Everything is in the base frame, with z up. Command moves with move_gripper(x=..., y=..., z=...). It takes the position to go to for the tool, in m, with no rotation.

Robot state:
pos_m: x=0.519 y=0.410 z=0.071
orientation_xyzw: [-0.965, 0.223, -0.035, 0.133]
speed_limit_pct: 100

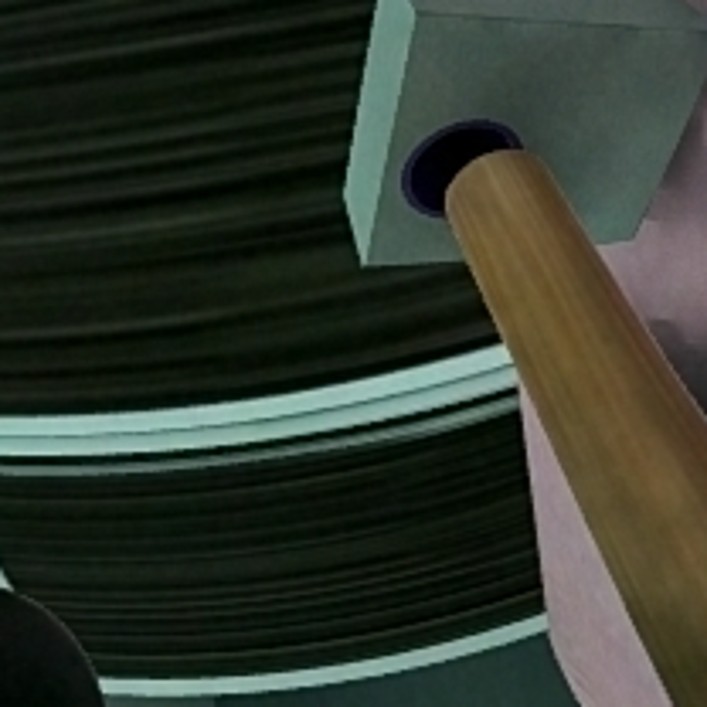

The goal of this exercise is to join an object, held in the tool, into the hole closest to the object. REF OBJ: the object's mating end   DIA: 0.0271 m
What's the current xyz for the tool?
x=0.519 y=0.410 z=0.071
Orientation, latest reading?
[-0.965, 0.223, -0.035, 0.133]
